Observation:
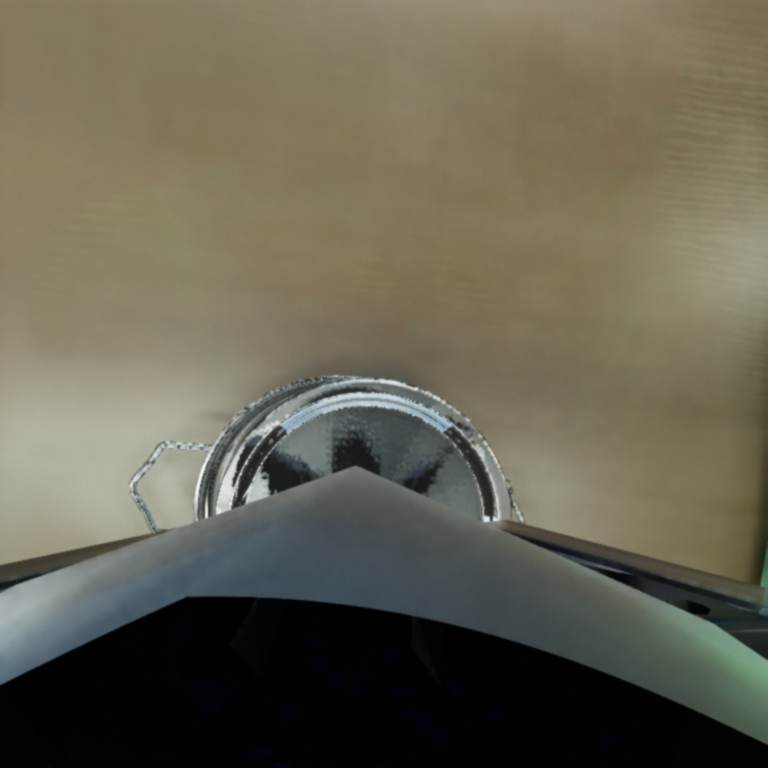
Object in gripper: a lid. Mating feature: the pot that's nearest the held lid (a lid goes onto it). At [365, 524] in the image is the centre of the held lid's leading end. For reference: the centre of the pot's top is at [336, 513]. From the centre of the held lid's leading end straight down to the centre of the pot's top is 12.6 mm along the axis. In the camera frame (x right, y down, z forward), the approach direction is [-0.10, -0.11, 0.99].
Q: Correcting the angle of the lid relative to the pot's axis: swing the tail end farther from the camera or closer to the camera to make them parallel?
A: farther

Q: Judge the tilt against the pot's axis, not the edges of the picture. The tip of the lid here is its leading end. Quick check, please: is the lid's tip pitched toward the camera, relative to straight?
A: No

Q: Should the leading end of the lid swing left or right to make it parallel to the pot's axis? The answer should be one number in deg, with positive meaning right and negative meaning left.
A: -2

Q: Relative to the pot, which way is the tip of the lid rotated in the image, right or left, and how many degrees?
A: Right, 2 degrees

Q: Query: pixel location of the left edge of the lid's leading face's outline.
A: [216, 539]

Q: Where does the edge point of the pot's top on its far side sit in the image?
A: [347, 643]

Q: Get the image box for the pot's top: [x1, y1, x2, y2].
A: [193, 375, 472, 643]

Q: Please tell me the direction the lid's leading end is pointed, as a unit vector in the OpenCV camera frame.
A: [-0.06, -0.05, 1.00]

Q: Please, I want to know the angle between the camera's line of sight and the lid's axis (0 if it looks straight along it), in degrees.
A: 18°
